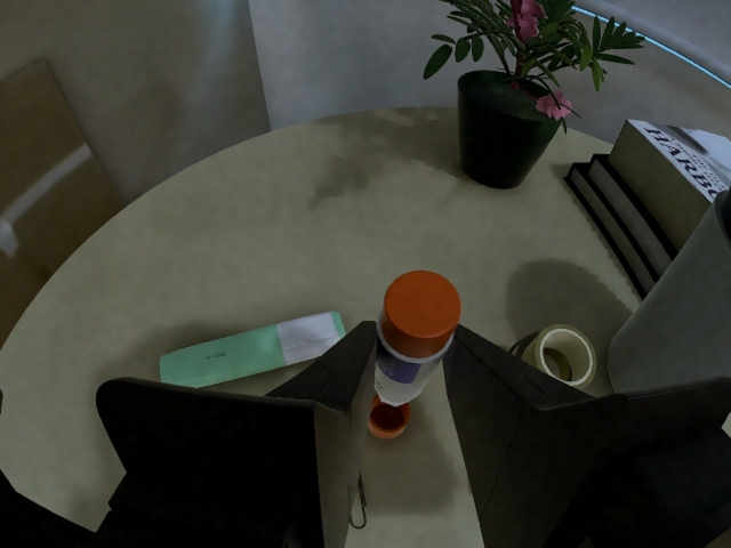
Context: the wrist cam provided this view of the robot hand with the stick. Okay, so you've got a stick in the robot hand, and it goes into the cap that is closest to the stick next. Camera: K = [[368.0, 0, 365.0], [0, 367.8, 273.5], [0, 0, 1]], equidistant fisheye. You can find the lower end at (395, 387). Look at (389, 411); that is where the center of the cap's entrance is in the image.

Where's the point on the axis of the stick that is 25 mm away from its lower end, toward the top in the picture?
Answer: (401, 370)
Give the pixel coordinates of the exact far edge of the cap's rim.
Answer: (393, 394)
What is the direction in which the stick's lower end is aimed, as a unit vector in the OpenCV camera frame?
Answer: [-0.01, 0.53, 0.85]
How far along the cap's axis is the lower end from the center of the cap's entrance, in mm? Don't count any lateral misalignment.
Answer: Can't tell exactly from nearly end-on: roughly 13 to 32 mm. A side view would settle it.
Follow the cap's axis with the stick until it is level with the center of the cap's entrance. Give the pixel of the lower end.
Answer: (390, 405)
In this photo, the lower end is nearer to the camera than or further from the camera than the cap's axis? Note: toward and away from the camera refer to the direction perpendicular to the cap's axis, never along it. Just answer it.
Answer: Further
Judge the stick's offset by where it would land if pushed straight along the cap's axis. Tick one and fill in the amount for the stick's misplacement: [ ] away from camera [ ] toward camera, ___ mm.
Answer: Away from camera, 4 mm
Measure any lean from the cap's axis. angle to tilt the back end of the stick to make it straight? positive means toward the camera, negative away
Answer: -4°
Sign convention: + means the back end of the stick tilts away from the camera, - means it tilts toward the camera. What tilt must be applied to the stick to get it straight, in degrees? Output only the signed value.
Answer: +4
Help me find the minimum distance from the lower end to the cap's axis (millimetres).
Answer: 4
